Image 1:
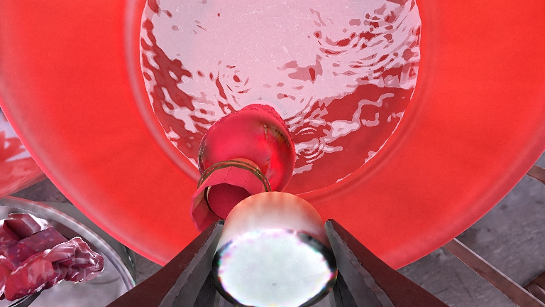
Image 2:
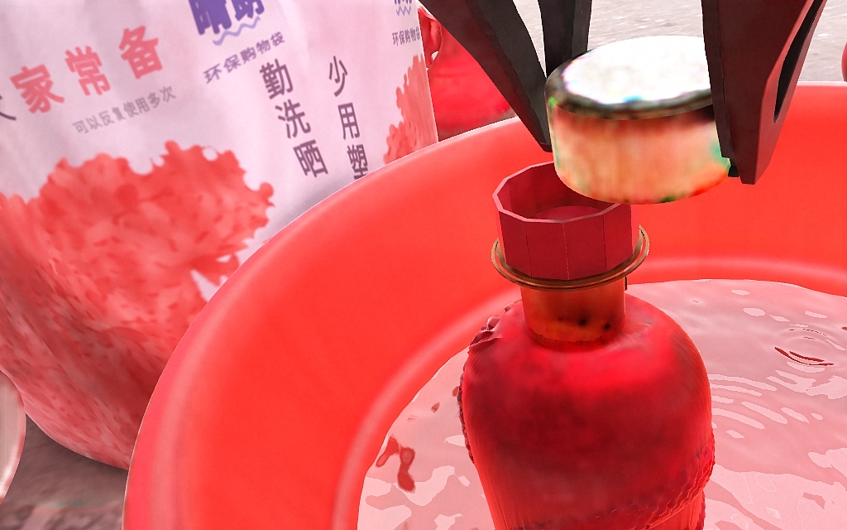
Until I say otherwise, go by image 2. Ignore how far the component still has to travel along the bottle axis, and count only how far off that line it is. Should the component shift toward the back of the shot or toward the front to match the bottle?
Toward the back
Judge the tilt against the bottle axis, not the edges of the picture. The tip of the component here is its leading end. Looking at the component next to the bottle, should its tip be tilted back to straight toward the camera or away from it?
Its tip should be tilted back toward the camera.
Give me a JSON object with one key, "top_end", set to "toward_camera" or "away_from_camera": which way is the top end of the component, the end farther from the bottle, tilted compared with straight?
{"top_end": "toward_camera"}
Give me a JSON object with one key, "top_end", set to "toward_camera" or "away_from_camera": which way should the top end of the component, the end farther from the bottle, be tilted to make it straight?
{"top_end": "away_from_camera"}
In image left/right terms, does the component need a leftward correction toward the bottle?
Yes
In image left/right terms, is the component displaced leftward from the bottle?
No
